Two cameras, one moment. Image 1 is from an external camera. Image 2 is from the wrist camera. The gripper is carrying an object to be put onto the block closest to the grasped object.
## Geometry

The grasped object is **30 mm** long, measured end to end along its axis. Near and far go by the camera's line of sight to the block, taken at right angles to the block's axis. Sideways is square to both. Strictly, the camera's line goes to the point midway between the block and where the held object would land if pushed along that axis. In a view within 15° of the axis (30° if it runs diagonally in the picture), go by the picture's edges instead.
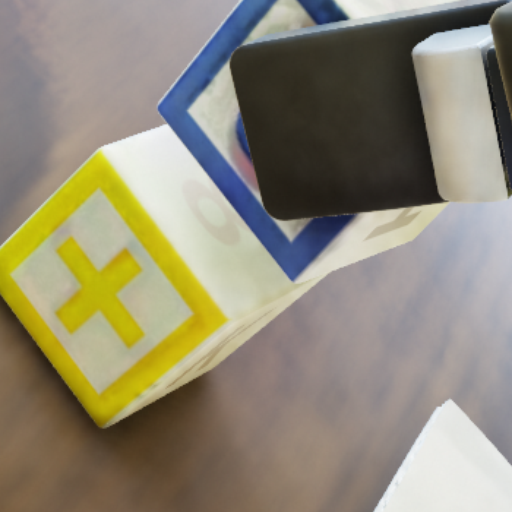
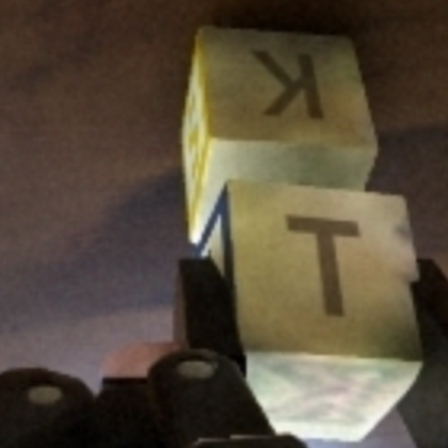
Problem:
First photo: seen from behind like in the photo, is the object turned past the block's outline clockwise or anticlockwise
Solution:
clockwise
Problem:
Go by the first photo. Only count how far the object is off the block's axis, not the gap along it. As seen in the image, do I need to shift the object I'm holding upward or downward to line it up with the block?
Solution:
upward
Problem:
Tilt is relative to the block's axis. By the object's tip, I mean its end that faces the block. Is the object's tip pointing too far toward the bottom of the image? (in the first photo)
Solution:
Yes
